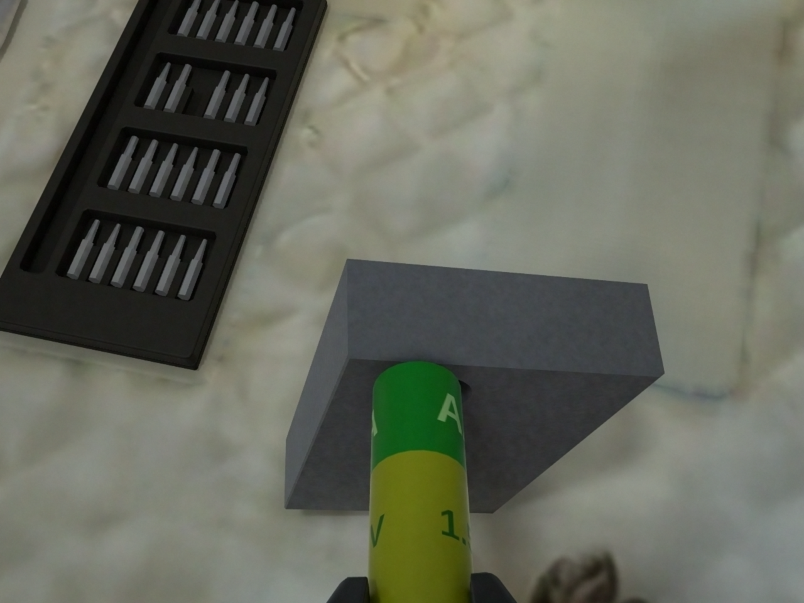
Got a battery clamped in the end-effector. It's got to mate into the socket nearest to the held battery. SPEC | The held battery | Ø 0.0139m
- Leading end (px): [416, 384]
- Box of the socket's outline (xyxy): [375, 375, 472, 412]
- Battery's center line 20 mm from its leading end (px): [418, 489]
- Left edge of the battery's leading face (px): [373, 386]
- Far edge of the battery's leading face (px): [418, 412]
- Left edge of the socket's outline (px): [375, 397]
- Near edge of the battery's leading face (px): [415, 354]
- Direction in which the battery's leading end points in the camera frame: [0.00, -0.68, 0.73]
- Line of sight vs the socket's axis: 68°
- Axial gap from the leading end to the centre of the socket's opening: 3.4 mm
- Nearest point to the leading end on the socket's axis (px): [425, 412]
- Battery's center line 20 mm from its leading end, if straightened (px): [422, 509]
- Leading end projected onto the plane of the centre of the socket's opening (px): [415, 365]
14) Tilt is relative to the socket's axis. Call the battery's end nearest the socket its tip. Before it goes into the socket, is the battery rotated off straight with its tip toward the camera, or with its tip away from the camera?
It's rotated with its tip away from the camera.
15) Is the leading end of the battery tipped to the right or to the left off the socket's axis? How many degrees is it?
Right, 1°
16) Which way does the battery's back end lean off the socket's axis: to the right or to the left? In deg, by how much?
Left, 1°
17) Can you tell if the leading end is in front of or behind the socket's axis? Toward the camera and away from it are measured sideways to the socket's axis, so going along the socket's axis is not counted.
In front
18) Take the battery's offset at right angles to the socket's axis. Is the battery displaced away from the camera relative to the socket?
No
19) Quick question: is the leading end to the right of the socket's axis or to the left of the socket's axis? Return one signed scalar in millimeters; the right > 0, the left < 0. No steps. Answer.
-1.1
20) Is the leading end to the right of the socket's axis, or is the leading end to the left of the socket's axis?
Left
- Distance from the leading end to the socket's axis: 12.9 mm
